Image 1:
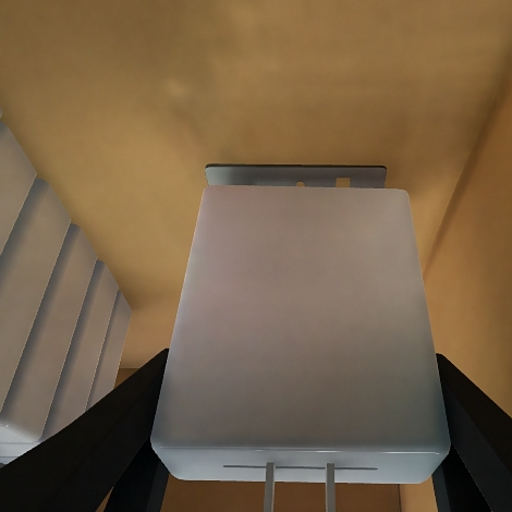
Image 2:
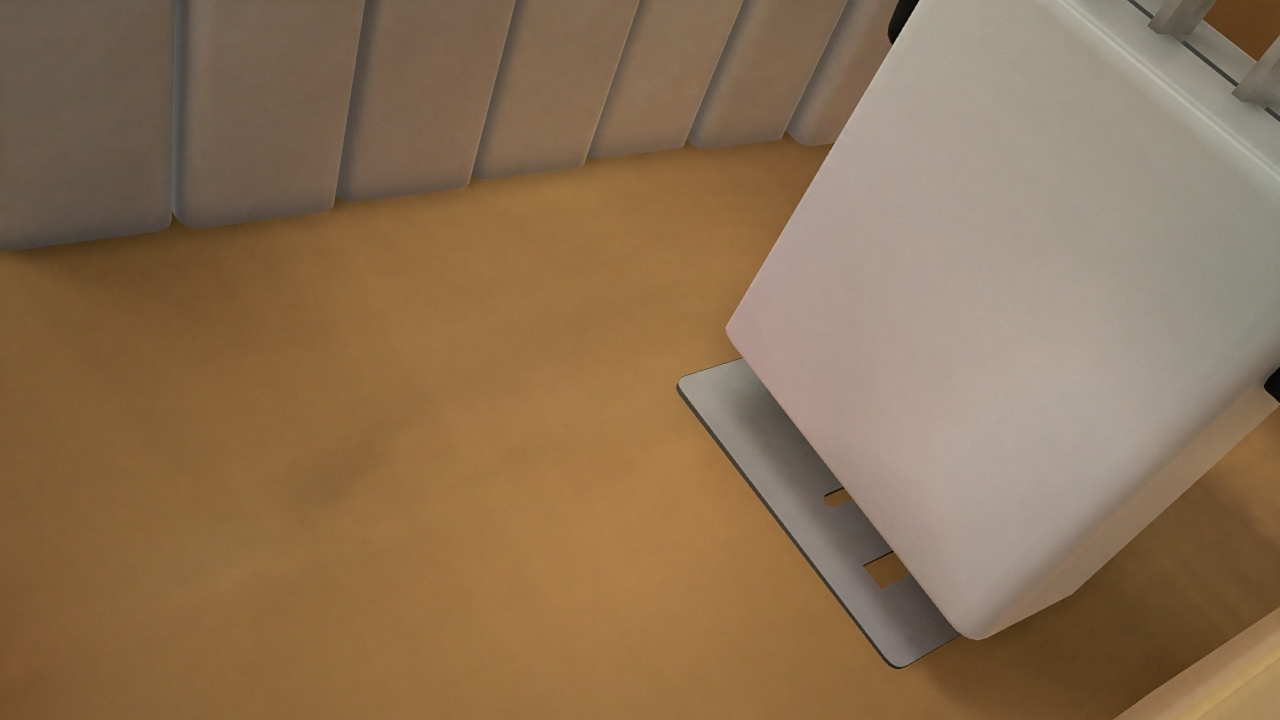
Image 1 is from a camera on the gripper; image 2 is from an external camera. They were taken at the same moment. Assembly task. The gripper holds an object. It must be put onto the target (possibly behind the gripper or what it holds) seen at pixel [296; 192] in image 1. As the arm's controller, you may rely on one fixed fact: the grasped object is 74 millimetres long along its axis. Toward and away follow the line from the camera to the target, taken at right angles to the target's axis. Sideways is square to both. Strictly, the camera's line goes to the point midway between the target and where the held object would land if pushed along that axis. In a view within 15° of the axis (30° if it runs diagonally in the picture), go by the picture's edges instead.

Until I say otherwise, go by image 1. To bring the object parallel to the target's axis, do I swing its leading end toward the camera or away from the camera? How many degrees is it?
Toward, 5°
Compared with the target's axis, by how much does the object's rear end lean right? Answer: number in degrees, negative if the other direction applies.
0
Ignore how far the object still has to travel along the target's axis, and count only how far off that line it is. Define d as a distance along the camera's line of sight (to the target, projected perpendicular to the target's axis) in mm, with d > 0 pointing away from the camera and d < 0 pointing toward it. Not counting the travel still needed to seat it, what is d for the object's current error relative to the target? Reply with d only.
-2.7
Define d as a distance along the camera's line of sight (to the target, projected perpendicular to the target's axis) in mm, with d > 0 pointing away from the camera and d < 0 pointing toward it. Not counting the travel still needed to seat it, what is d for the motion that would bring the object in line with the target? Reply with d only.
2.7
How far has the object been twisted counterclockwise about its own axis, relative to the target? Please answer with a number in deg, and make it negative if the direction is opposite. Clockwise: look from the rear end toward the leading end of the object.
-1
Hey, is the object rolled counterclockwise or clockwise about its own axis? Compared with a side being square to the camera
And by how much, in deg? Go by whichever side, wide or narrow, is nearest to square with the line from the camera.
0°
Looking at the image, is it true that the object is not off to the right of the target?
No
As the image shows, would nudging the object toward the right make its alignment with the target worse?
Yes
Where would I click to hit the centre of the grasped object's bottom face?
(305, 218)
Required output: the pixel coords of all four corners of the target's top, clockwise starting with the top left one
(202, 166), (388, 167), (379, 215), (215, 214)
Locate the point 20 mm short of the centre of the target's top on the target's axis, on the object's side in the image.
(294, 251)
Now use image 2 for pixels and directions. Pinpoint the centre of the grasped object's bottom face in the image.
(895, 452)
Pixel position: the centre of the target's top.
(834, 489)
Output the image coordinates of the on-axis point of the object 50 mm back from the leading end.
(1132, 158)
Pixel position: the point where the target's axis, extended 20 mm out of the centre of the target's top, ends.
(898, 398)
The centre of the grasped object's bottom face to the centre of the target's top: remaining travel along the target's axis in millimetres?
11.0 mm
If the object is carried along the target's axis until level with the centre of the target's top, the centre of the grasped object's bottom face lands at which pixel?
(860, 499)
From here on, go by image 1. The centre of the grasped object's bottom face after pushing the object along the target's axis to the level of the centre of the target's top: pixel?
(306, 186)
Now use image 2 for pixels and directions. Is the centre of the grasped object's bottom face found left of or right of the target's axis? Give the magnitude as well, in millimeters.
Right, 3.7 mm
